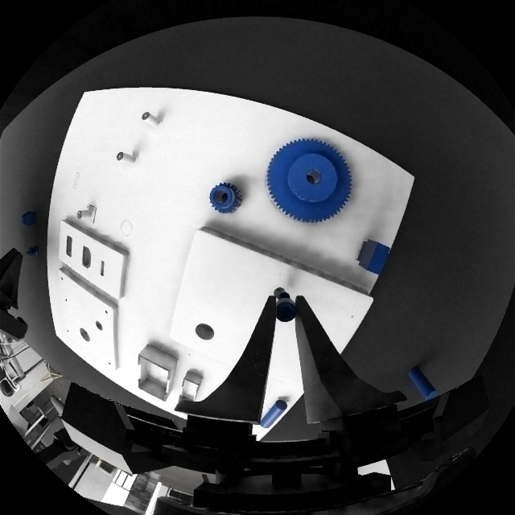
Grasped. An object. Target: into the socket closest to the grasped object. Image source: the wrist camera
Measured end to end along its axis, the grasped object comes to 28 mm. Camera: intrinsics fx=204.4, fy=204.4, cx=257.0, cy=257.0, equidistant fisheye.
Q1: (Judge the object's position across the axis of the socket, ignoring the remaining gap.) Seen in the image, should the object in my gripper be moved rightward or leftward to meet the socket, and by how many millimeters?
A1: Leftward, 3 mm

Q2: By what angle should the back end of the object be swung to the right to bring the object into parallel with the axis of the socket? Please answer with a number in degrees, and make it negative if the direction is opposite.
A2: 0

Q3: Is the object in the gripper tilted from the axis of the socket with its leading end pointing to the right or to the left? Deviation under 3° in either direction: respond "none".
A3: none

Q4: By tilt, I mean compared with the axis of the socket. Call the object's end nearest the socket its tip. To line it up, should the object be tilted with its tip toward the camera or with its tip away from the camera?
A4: Tilt it 6° with its tip toward the camera.

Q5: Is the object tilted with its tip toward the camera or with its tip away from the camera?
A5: It's tilted 6° with its tip away from the camera.
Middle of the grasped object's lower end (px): x=284, y=297
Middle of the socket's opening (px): x=279, y=293
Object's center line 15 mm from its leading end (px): x=284, y=304
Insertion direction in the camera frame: [0.07, -0.22, 0.97]
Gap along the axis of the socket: 8 mm
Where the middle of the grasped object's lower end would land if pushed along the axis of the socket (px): x=283, y=293
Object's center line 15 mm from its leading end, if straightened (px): x=285, y=306
